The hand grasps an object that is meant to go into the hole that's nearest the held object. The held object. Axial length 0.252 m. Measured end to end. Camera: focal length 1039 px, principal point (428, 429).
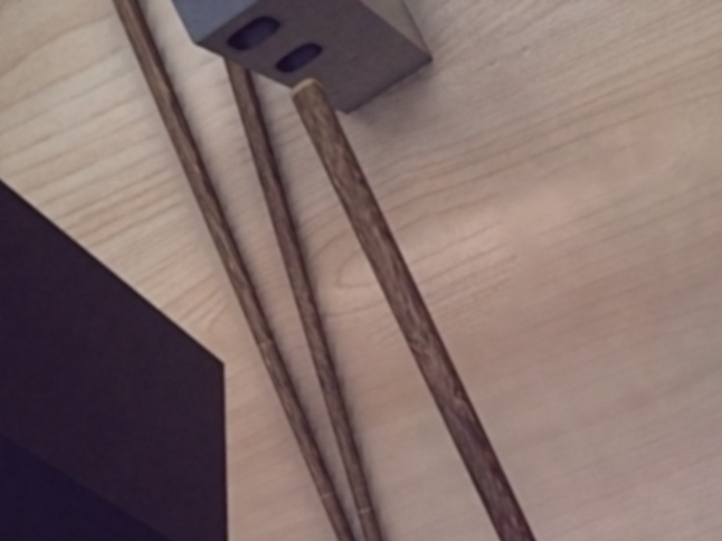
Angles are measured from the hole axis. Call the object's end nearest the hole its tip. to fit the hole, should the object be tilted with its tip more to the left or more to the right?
left

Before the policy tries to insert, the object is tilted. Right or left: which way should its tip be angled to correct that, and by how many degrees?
Left, 2 degrees

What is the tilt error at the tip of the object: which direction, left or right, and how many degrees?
Right, 2°

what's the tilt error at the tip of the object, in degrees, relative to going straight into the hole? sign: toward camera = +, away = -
-18°

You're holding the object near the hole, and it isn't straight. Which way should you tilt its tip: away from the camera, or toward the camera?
toward

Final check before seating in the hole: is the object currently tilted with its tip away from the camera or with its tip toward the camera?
It is tilted with its tip 18° away from the camera.

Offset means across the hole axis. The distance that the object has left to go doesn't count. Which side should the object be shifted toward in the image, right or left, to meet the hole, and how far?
Left, 4.8 mm

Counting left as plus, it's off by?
-4.8 mm
